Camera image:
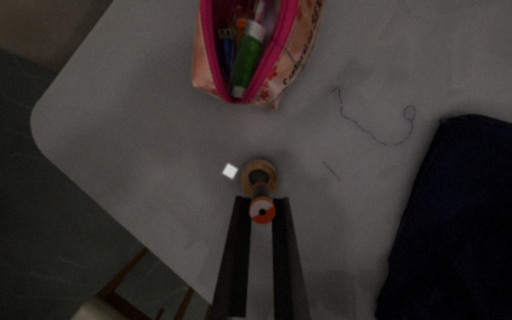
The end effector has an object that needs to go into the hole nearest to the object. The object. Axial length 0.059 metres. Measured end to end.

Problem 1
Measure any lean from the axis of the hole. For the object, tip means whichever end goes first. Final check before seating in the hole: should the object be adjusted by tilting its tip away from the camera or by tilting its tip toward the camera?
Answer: It should be adjusted by tilting its tip 5.7° toward the camera.

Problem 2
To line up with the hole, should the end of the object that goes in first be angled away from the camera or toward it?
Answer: toward

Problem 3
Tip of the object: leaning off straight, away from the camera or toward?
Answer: Away

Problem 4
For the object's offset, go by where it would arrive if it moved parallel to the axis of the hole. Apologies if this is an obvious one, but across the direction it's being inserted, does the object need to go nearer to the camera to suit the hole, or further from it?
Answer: nearer

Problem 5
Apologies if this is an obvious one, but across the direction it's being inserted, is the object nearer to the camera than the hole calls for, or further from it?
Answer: further

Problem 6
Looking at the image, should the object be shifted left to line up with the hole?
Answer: Yes

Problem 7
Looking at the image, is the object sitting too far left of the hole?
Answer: No
